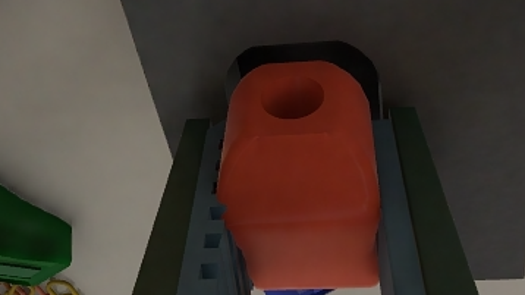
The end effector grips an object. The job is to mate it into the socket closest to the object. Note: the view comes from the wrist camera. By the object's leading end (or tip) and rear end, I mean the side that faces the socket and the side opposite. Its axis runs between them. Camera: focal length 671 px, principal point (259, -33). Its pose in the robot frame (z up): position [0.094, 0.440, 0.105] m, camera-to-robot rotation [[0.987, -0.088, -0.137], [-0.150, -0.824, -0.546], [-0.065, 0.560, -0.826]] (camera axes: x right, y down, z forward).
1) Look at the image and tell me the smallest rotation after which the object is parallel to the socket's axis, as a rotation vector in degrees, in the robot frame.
[3, -1, 0]

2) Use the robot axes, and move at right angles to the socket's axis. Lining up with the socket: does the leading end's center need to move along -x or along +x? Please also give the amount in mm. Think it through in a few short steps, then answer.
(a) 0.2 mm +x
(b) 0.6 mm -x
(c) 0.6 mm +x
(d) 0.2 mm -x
Move right ≈ 0.6 mm, along [0.99, -0.11, 0.00]
Move farther from the camera ≈ -0.5 mm, along [-0.11, -0.99, 0.00]
x: 0.6 × 0.99 + -0.5 × -0.11 = 0.6 mm
So: c

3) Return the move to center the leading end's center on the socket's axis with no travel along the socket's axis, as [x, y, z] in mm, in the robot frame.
[0.7, 0.4, 0.0]

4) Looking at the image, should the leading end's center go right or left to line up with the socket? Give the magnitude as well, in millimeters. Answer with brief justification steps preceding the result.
Leading end at (305, 155), socket at (309, 138)
Gap along the axis ≈ 2.8 mm
Pushed straight in, it lands at (305, 140)
Its miss has a component of 4.4 px left
Scale that way ≈ 6.72 px/mm
Offset = 4.4 / 6.72 = 0.7 mm
So: Right, 0.7 mm

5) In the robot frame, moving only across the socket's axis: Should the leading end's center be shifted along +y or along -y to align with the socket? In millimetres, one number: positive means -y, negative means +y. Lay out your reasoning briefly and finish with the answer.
Move right ≈ 0.6 mm, along [0.99, -0.11, 0.00]
Move farther from the camera ≈ -0.5 mm, along [-0.11, -0.99, 0.00]
y: 0.6 × -0.11 + -0.5 × -0.99 = 0.4 mm
So: -0.4

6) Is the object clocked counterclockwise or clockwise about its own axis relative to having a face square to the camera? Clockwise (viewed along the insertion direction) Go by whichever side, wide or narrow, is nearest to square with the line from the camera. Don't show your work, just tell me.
Counterclockwise

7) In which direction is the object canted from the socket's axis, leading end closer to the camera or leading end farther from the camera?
Farther

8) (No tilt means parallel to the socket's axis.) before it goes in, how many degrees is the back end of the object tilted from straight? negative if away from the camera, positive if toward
+3°
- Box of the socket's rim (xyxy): [224, 41, 388, 217]
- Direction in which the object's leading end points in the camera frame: [0.06, -0.51, 0.86]
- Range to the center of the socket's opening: 10.3 cm
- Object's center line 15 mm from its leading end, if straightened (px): (304, 248)
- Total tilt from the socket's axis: 3°
